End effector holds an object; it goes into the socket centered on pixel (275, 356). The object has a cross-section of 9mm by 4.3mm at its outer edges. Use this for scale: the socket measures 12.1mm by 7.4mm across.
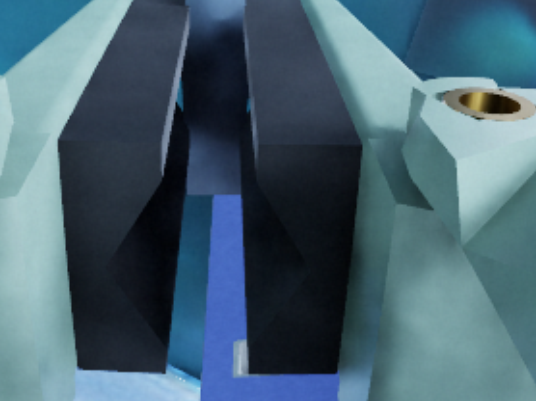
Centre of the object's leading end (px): (214, 187)
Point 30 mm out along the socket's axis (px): (266, 210)
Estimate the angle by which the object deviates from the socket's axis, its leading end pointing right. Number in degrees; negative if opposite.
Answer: -5
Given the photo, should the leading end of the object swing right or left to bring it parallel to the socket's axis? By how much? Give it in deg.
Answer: Right, 5 degrees
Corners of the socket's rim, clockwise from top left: (238, 342), (311, 338), (314, 370), (238, 374)
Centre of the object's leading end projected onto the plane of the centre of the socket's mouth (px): (230, 330)
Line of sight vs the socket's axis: 43 degrees
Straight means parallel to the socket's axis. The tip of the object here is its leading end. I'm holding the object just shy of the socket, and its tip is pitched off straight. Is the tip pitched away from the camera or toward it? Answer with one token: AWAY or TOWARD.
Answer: AWAY
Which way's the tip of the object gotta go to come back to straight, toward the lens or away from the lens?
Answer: Toward
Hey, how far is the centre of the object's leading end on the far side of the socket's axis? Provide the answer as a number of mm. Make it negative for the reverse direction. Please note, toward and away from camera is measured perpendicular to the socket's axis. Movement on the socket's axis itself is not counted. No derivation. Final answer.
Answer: 7
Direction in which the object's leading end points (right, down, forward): [-0.01, 0.88, 0.47]
